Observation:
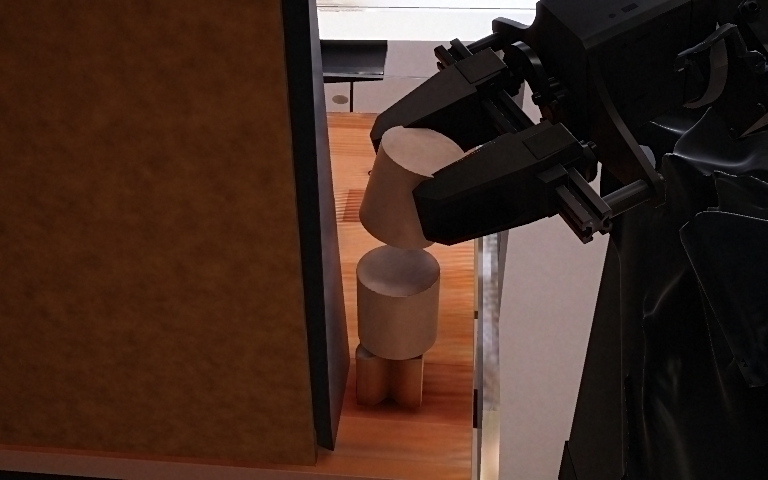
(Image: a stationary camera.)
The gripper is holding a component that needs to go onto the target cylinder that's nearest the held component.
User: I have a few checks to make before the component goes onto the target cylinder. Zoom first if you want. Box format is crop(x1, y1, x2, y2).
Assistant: crop(310, 120, 520, 330)
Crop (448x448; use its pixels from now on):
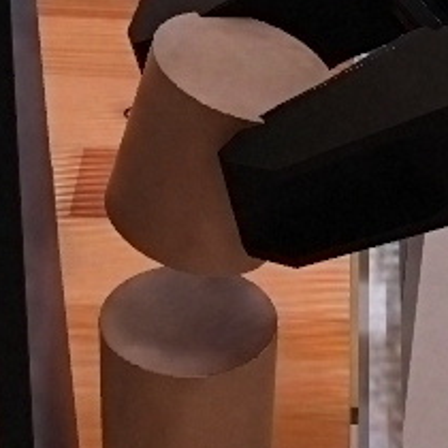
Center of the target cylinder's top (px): (188, 317)
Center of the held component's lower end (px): (190, 217)
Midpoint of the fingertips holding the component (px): (192, 139)
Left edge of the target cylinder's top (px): (98, 316)
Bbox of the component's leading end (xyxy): [104, 161, 275, 277]
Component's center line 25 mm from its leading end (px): (235, 91)
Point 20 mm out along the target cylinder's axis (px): (190, 218)
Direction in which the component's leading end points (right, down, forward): [-0.26, 0.75, 0.61]
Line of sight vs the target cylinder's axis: 51.1°
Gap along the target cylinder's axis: 16 mm
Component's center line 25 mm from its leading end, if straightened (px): (192, 84)
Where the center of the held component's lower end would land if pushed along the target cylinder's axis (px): (189, 296)
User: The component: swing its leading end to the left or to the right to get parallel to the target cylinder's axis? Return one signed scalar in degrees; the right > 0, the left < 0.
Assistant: 15.0
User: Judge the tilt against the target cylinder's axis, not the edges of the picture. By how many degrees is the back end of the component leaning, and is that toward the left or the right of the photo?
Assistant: 15.0°, toward the right.
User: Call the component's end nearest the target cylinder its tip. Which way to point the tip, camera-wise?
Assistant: Toward the camera.
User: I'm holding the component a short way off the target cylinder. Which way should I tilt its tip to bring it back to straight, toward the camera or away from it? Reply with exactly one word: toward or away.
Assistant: toward
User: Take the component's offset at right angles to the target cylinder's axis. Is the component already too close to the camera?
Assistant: No
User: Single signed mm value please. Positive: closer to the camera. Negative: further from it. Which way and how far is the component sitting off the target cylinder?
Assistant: -6
